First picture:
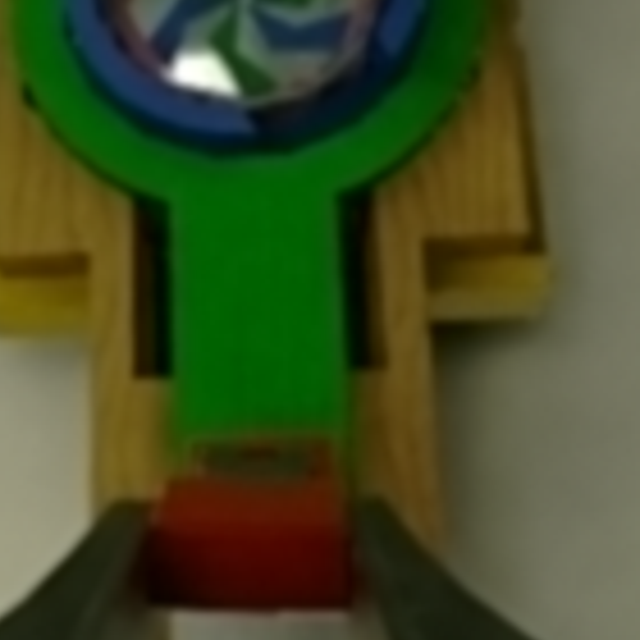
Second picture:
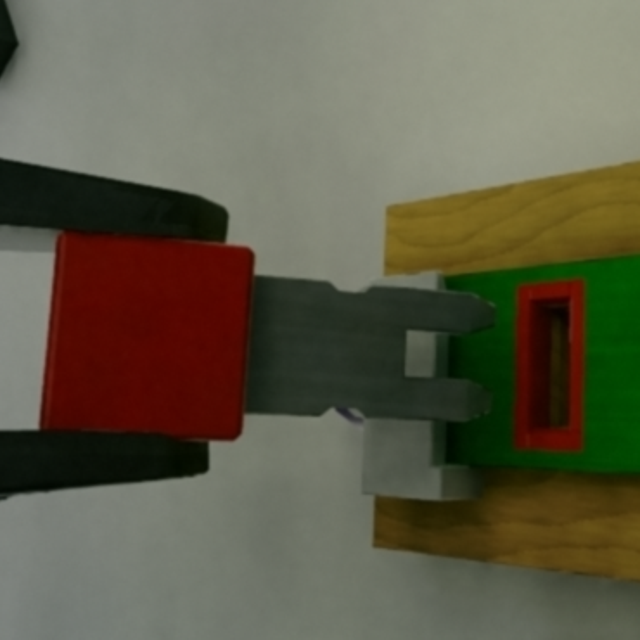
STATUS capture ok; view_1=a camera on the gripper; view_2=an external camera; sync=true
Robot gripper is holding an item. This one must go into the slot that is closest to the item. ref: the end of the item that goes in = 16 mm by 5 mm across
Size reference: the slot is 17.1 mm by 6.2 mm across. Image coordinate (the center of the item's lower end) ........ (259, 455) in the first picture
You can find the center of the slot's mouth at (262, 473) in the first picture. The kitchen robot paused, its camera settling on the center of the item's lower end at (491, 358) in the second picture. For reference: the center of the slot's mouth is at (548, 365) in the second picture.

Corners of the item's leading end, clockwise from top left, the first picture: (210, 443), (309, 445), (308, 467), (210, 466)
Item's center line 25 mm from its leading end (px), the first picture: (255, 501)
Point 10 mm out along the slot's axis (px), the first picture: (260, 460)
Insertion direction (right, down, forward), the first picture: [0.06, 0.30, 0.95]
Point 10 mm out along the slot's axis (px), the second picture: (500, 360)
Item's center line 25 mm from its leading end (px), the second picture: (297, 347)
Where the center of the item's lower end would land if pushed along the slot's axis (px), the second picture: (550, 364)
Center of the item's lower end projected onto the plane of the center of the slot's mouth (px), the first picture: (262, 471)
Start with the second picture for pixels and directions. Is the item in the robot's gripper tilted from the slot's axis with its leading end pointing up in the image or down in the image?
Up
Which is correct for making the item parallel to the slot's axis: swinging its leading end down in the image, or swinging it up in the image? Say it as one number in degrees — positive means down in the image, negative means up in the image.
2.1
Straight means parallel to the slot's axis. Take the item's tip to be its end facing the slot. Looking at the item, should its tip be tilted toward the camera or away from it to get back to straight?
away
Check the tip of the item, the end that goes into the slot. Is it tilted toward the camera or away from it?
Toward the camera
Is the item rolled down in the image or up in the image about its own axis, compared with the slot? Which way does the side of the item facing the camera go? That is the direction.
Down
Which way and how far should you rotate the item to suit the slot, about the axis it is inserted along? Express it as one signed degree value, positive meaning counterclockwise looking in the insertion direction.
+3.1°
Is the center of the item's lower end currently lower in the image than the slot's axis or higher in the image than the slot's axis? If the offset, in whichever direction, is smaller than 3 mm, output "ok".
ok
